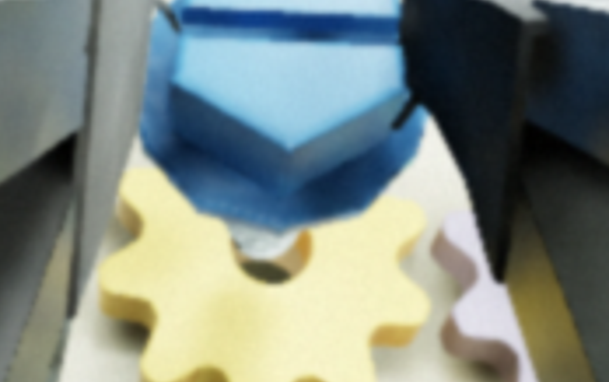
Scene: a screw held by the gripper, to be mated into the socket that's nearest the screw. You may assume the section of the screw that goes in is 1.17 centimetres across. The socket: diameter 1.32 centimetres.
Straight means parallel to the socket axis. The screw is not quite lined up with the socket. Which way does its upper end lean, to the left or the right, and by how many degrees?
To the left, 2.0°
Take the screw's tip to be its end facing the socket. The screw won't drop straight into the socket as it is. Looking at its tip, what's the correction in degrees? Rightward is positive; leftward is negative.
-2.0°
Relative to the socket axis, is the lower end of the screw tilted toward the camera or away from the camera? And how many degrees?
9.0° away
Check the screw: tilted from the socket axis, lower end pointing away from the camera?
Yes
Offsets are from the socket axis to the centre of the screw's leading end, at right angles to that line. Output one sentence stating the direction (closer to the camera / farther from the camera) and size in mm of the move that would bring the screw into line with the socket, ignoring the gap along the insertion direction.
Move it 4 mm farther from the camera.
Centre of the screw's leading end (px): (264, 224)
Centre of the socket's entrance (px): (272, 243)
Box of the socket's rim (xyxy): [230, 204, 312, 283]
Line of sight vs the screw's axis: 19.2°
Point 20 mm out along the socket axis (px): (290, 179)
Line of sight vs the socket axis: 27.3°
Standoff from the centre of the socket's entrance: 13 mm
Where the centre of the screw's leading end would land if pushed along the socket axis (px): (253, 264)
